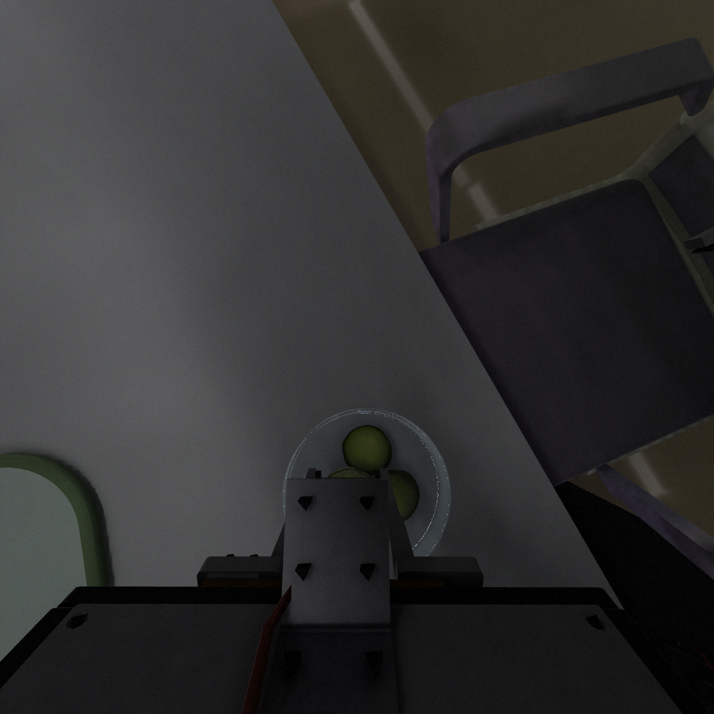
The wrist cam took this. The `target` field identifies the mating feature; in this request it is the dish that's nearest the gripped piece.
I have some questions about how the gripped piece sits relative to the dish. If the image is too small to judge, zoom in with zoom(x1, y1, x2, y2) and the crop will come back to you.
zoom(190, 320, 500, 630)
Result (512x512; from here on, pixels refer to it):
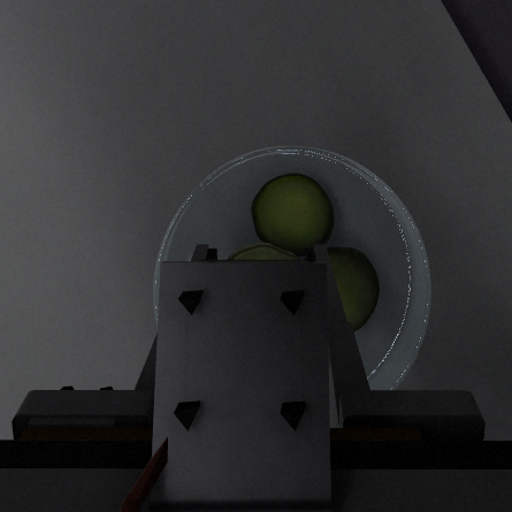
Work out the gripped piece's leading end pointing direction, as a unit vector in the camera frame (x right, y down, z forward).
[0.00, 0.16, 0.99]
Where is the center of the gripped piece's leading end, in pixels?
(261, 287)
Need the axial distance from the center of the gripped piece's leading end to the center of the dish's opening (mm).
2.3
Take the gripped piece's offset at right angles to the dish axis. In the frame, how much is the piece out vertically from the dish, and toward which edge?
1.1 mm, toward the top edge
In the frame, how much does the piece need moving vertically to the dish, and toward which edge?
1.1 mm, toward the bottom edge
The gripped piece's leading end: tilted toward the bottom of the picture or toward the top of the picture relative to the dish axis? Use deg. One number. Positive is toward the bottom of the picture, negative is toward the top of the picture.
1
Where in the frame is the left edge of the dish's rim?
(157, 290)
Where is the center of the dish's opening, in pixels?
(294, 288)
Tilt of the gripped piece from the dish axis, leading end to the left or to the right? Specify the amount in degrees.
4° right
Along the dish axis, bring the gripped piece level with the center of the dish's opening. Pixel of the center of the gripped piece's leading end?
(260, 285)
